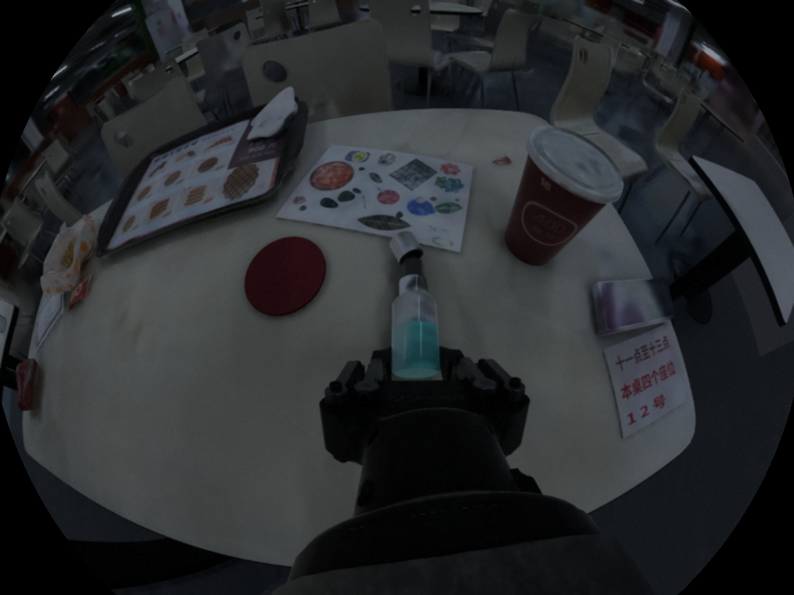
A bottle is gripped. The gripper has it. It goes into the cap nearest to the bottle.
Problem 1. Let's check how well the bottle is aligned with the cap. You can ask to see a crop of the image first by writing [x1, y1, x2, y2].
[370, 220, 490, 340]
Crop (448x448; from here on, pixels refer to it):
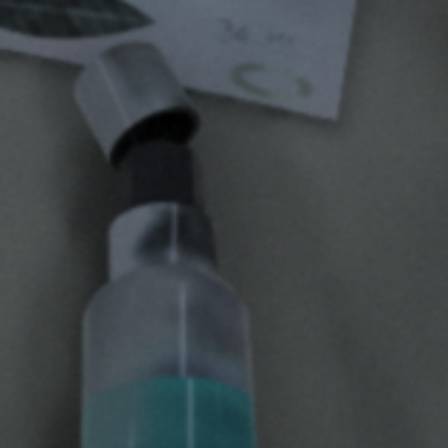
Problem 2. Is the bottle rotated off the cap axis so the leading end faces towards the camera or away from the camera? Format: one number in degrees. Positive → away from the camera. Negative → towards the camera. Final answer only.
13
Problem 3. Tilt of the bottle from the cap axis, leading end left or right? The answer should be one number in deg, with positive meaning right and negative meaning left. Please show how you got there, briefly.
Leading end at (160, 164)
50 mm back along its center line: (166, 349)
If it were straight, that would be at (257, 338)
The difference has a component of 83.0 px left
At about 4.51 px/mm, that's 83.0 / 4.51 = 18.4 mm
Its back end leans asin(18.4 / 50) = 22° that way, so its leading end points right
So: 22
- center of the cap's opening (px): (155, 139)
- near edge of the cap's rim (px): (145, 121)
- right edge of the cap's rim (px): (193, 118)
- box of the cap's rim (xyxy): [116, 111, 194, 166]
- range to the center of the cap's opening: 26.0 cm
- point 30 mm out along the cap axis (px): (211, 238)
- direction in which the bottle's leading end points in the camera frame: [0.00, -0.87, 0.49]
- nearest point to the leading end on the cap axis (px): (167, 161)
